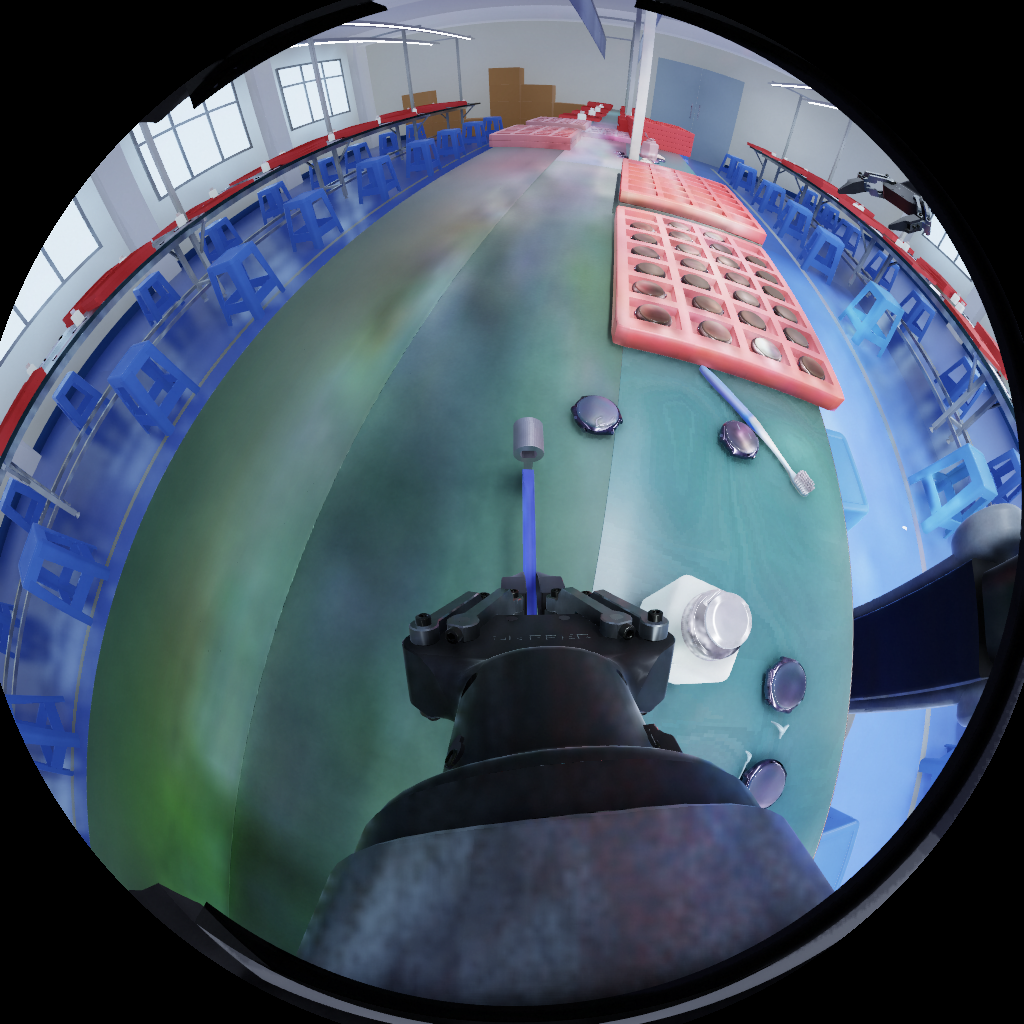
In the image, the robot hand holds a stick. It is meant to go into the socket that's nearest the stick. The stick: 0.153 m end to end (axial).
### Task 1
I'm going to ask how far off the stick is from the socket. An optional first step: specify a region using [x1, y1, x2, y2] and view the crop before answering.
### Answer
[480, 430, 580, 530]
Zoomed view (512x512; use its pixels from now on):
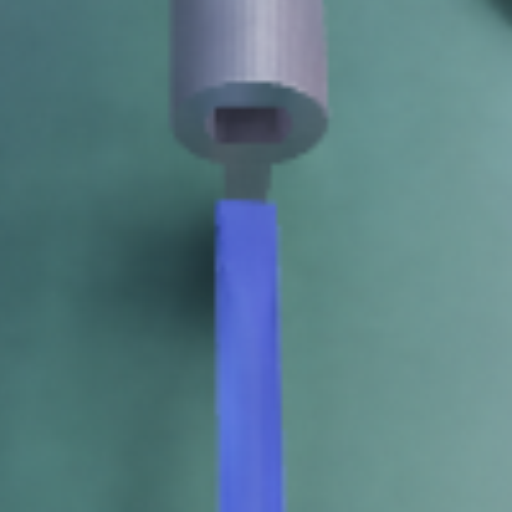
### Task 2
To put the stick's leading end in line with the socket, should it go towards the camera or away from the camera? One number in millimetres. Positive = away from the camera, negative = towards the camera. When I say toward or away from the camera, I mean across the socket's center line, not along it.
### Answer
0.4
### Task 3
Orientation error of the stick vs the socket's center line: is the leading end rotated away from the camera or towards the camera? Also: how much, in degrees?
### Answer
0°
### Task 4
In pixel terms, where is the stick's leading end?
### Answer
x=246, y=203
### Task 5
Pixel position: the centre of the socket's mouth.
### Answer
x=249, y=125
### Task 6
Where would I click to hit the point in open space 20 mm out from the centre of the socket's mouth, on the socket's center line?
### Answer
x=251, y=247
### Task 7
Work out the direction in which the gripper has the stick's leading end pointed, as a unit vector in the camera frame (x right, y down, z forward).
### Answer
[0.00, -0.91, 0.42]
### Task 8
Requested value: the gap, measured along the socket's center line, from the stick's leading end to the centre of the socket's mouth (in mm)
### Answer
13.1 mm
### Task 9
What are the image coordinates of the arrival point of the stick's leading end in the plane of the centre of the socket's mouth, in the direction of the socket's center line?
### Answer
x=244, y=123
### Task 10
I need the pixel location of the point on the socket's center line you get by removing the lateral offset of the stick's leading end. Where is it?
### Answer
x=251, y=204
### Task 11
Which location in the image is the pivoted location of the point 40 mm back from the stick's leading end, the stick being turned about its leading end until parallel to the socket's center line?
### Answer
x=250, y=471
